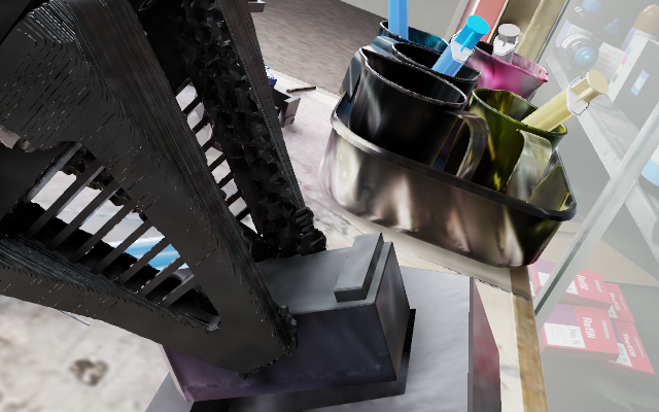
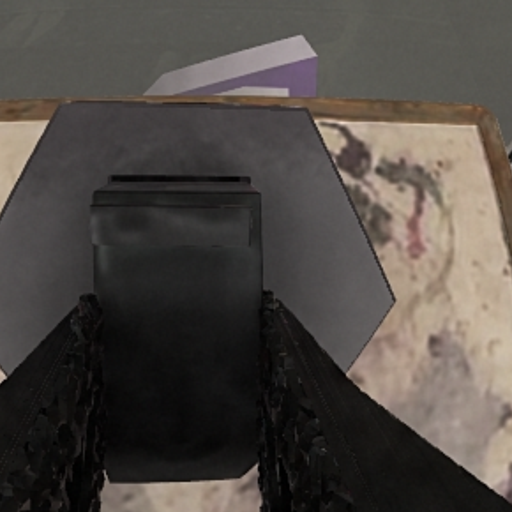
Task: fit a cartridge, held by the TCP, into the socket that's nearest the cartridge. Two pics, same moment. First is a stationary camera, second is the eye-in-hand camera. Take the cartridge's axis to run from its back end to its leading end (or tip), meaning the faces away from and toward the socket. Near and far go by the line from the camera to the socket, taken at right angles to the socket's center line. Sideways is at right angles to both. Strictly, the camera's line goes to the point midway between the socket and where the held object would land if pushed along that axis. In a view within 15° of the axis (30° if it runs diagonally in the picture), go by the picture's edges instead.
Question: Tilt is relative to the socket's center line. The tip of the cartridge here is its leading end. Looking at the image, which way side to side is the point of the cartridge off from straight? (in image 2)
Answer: Right

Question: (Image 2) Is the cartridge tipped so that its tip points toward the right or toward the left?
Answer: Its tip points toward the right.

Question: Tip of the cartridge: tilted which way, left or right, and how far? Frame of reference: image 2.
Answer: 4° to the right

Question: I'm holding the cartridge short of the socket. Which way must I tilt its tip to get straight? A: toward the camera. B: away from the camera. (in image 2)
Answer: A

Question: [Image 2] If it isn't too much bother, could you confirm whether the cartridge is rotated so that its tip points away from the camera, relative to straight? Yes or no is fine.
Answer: Yes

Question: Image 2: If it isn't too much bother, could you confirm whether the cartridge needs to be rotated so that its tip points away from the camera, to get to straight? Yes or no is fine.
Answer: No
